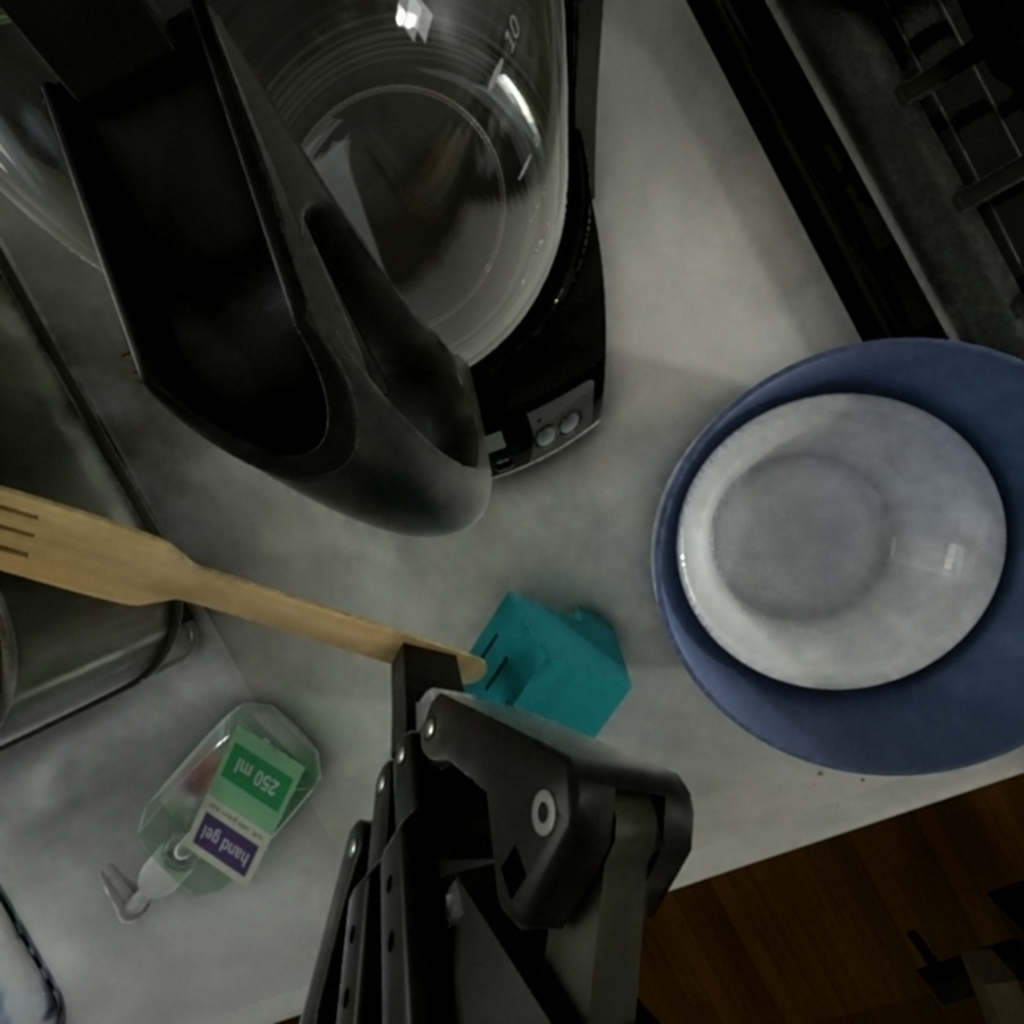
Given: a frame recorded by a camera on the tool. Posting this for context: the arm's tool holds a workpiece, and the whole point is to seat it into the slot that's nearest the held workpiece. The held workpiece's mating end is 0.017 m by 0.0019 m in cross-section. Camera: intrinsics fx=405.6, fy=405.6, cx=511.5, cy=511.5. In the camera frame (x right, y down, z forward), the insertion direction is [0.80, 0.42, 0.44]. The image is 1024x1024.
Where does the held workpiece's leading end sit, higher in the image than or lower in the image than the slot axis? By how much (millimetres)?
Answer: lower, 2.1 mm

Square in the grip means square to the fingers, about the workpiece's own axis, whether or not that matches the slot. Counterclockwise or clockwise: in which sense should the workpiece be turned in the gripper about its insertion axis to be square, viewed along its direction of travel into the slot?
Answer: Counterclockwise

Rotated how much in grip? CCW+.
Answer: -8°

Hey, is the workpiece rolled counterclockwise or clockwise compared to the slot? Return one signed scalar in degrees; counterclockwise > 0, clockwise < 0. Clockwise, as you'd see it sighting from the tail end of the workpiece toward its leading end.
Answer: -15

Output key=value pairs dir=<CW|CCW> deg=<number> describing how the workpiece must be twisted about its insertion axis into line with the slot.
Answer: dir=CCW deg=15

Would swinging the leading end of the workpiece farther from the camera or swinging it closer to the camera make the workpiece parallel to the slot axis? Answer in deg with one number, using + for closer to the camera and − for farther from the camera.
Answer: +1

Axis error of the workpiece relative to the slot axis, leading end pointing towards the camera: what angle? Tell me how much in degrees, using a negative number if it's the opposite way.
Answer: -1

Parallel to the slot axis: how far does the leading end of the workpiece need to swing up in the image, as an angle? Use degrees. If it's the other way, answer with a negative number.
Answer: +1

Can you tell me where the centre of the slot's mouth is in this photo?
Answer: (496, 673)

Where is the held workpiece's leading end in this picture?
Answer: (483, 675)

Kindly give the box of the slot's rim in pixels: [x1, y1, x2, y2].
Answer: [484, 655, 508, 692]

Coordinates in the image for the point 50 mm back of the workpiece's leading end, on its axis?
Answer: (369, 640)

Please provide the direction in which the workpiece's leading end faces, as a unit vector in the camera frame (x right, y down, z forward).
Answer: [0.78, 0.43, 0.45]

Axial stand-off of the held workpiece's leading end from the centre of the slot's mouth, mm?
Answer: 6.0 mm

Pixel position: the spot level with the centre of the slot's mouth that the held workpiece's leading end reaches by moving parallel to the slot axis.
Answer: (494, 678)

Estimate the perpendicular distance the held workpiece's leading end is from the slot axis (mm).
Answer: 2.1 mm

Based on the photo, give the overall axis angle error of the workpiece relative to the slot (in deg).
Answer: 1°
